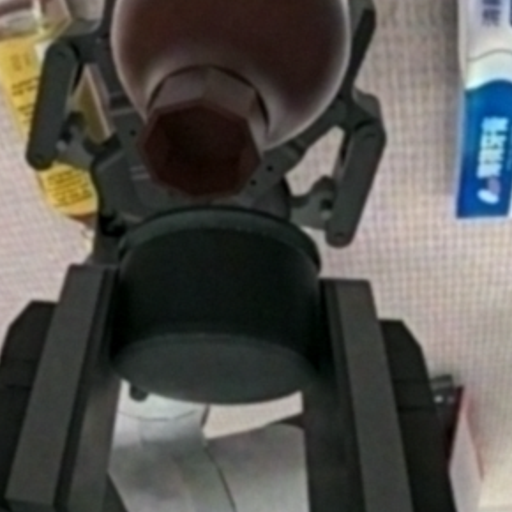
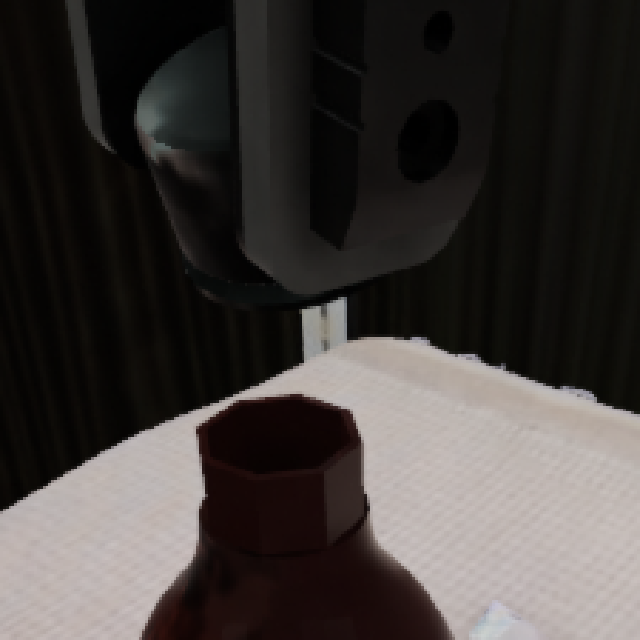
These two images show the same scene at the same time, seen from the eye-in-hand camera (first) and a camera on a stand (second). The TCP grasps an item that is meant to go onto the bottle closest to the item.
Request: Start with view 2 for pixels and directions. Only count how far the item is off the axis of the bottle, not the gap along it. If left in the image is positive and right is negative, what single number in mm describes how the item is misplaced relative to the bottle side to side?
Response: -5.3 mm
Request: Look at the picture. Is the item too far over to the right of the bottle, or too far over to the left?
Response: right
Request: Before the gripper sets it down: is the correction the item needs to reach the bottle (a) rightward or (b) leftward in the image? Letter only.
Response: b
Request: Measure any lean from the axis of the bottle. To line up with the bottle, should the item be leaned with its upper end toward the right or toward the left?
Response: Its upper end should be leaned toward the right.
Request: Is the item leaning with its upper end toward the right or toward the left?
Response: Its upper end is leaning toward the left.
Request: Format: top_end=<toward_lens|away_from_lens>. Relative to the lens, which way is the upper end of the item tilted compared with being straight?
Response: top_end=toward_lens
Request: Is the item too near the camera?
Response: Yes
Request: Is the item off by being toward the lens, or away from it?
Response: Toward the lens, 5.6 mm.
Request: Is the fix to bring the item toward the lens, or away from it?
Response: Away from the lens, 5.6 mm.
